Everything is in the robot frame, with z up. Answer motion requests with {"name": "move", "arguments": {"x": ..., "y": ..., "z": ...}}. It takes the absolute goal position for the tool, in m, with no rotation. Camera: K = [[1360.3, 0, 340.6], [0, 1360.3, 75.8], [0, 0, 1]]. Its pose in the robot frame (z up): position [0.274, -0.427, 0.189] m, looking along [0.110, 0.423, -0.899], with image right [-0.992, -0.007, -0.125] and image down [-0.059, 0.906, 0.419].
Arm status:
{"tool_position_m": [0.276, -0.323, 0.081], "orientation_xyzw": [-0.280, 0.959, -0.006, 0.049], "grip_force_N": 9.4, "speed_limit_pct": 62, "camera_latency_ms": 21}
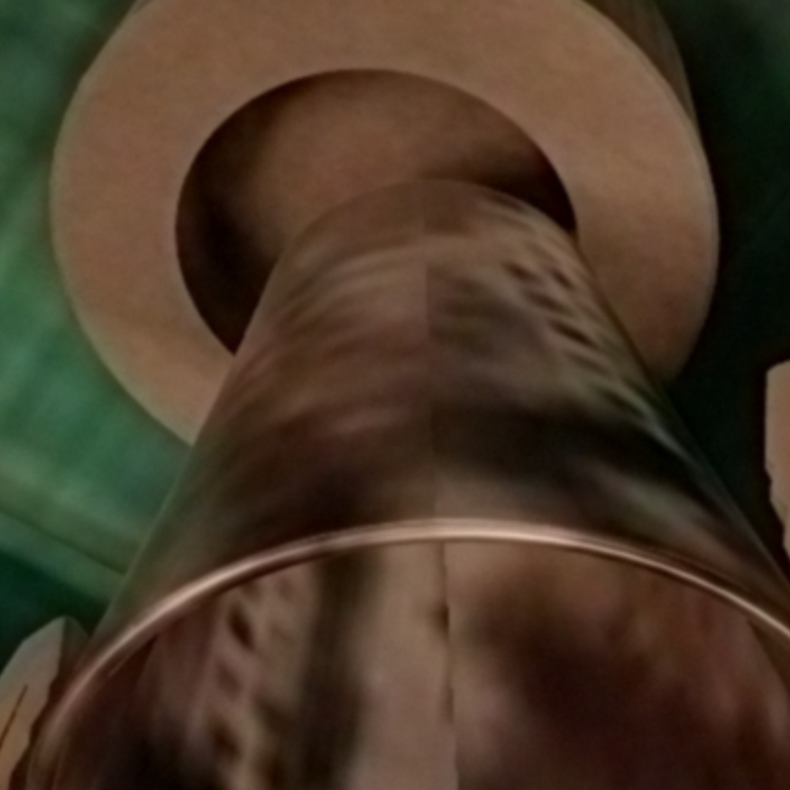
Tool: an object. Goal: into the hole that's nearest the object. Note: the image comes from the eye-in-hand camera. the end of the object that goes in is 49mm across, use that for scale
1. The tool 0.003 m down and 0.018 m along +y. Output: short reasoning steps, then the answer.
Now at [0.276, -0.323, 0.081]
Move by [0.000, 0.018, -0.003]
x: 0.276 + 0.000 = 0.276
y: -0.323 + 0.018 = -0.305
z: 0.081 - 0.003 = 0.078
=> {"name": "move", "arguments": {"x": 0.276, "y": -0.305, "z": 0.078}}
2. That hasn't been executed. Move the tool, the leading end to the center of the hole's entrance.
{"name": "move", "arguments": {"x": 0.284, "y": -0.330, "z": 0.077}}
